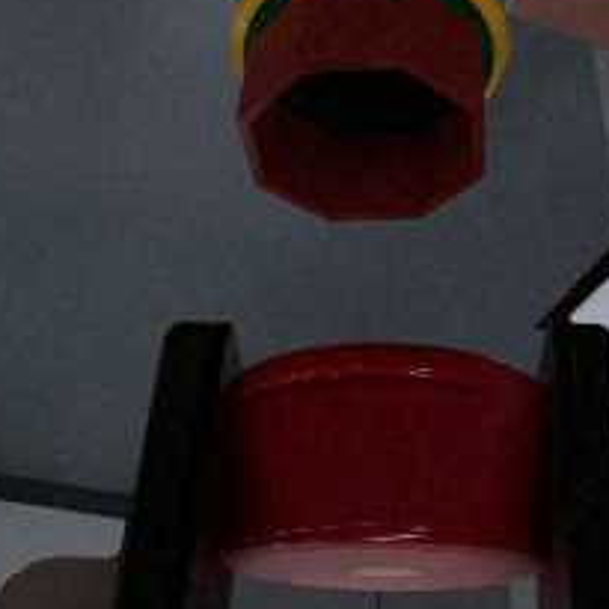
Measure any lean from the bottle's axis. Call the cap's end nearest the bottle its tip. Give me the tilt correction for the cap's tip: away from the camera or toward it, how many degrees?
Away from the camera, 8°
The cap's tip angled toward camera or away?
toward
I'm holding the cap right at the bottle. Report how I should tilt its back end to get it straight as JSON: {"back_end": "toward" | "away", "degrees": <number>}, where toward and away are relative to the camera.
{"back_end": "toward", "degrees": 8}
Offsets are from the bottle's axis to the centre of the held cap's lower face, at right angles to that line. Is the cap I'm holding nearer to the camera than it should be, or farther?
It's farther than it should be.
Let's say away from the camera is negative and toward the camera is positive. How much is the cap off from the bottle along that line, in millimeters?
-8.3 mm
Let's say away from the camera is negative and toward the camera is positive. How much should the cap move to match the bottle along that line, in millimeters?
+8.3 mm
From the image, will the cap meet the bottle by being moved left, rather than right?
Yes
